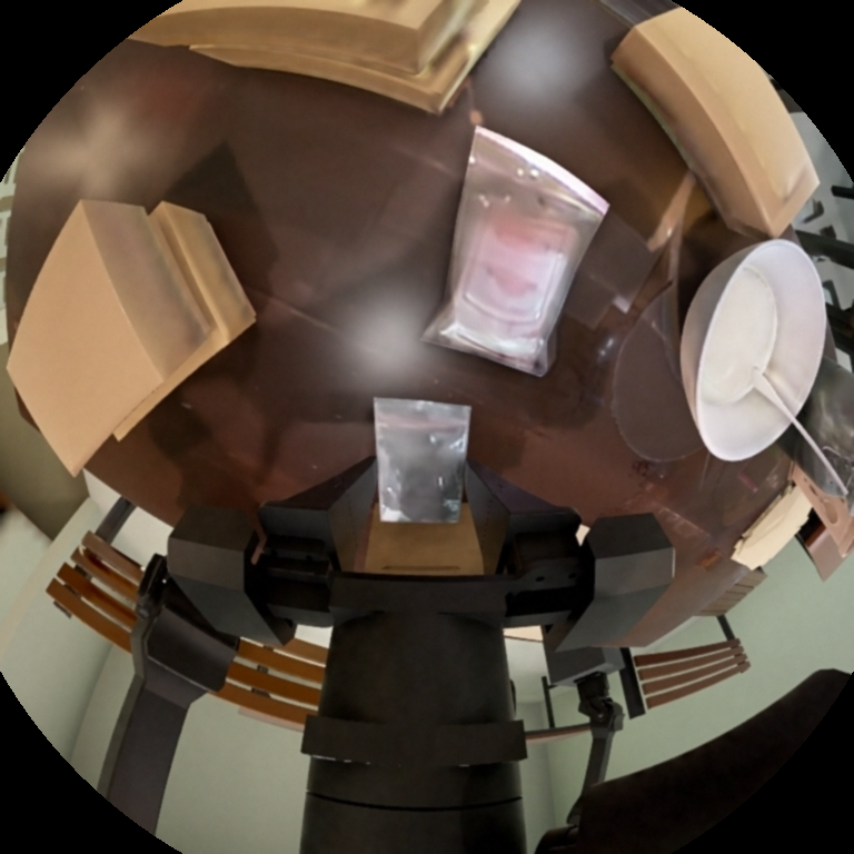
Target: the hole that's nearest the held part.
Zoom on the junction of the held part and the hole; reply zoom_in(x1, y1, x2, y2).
zoom_in(270, 370, 570, 670)
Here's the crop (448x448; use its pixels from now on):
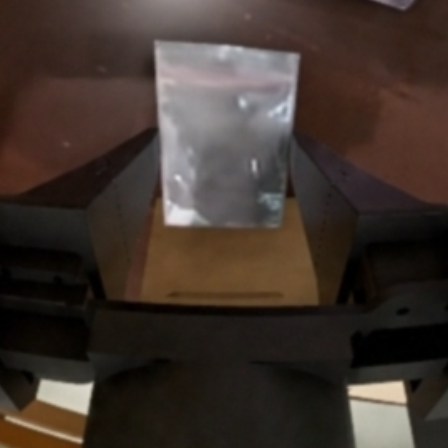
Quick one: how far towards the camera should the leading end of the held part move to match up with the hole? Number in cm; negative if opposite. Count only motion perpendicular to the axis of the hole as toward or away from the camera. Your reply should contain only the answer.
+1.63
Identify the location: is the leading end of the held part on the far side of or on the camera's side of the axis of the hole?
Far side
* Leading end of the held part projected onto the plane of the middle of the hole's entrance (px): (224, 265)
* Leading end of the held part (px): (223, 227)
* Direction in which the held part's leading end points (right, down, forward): [-0.01, 0.92, 0.40]
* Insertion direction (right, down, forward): [0.01, 0.85, 0.52]
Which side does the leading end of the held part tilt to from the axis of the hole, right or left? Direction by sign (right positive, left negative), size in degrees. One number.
-1
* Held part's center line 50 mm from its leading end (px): (222, 118)
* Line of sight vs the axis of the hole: 34 deg
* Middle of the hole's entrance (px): (225, 295)
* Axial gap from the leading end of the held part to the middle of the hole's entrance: 2.60 cm
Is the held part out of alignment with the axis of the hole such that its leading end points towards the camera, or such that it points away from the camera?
Towards
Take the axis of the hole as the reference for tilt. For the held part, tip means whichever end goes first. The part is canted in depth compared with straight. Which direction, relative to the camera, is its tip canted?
Toward the camera
